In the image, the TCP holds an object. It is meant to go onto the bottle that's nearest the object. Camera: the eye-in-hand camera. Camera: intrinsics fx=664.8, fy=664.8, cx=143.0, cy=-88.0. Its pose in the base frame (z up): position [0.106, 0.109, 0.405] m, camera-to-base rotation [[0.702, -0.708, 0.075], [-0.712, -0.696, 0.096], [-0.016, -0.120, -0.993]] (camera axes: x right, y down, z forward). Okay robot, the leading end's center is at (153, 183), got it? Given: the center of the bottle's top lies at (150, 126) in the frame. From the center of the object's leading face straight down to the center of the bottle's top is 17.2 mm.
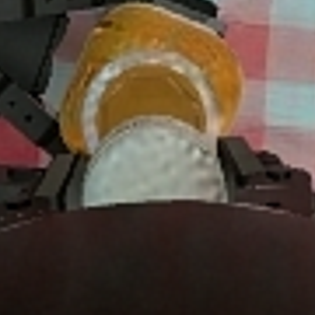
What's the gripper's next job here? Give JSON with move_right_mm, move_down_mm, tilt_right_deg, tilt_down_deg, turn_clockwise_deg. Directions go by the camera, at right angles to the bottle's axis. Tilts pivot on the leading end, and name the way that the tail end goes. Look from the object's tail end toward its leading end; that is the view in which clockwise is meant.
{"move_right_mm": -0.9, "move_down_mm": -11.1, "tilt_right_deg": -1, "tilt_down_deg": -5, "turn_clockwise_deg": 0}
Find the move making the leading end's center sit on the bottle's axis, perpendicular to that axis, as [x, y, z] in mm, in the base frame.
[7.2, 8.4, 0.0]
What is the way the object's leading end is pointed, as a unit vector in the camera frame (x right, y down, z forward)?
[0.00, 0.04, 1.00]
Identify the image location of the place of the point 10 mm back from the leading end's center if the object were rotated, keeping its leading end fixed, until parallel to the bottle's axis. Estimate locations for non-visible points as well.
(153, 195)
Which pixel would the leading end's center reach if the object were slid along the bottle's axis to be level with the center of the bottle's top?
(153, 166)
